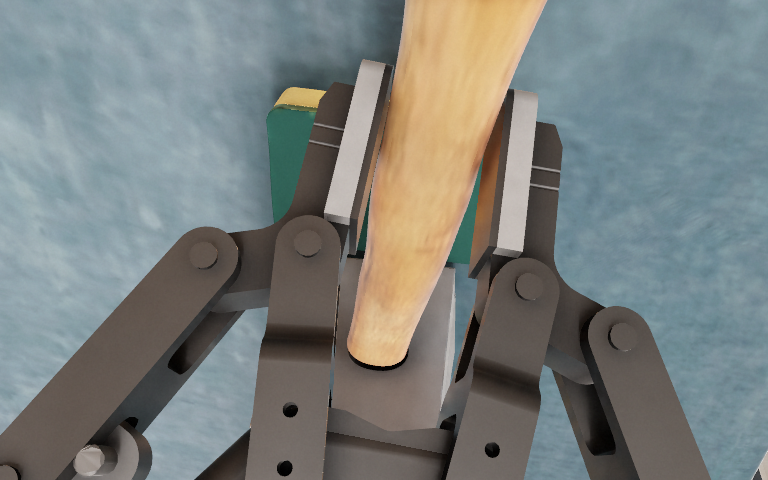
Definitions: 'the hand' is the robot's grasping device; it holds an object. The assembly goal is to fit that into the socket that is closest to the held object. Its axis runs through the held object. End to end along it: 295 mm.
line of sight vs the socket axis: 17.5°
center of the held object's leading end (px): [376, 345]
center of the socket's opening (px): [378, 348]
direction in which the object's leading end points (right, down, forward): [-0.08, 0.41, 0.91]
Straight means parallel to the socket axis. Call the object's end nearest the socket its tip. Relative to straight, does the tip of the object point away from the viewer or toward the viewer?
away
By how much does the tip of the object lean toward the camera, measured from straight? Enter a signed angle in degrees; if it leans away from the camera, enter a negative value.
-4.5°
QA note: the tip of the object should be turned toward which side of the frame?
Right
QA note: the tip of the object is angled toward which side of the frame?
Left
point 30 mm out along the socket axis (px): [371, 329]
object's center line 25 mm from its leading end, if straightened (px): [371, 328]
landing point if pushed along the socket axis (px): [377, 348]
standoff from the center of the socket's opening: 5.0 mm
